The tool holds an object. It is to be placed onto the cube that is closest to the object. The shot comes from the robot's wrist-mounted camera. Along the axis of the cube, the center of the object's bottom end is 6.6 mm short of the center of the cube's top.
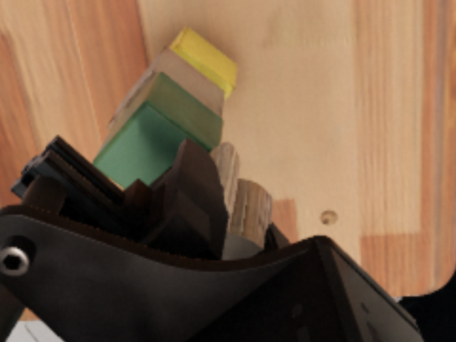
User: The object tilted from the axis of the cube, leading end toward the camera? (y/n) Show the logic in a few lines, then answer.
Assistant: Leading end at (217,186)
10 mm back along its center line: (213,207)
If it were straight, that would be at (215,204)
The difference has a component of 3.9 px away from the camera
At about 3.08 px/mm, that's 3.9 / 3.08 = 1.3 mm
Its tail end leans asin(1.3 / 10) = 7° that way, so its leading end points toward the camera
So: Yes
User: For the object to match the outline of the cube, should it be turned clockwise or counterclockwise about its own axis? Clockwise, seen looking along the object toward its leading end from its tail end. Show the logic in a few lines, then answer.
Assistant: Across its leading end, its midline runs from (185,202) to (252,169)
Matched to the cube, that would run from (193,209) to (244,161)
So it's rolled about 16° clockwise
So: Counterclockwise
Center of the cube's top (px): (154,162)
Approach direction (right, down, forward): [0.04, -0.39, 0.92]
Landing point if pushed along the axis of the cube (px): (219,175)
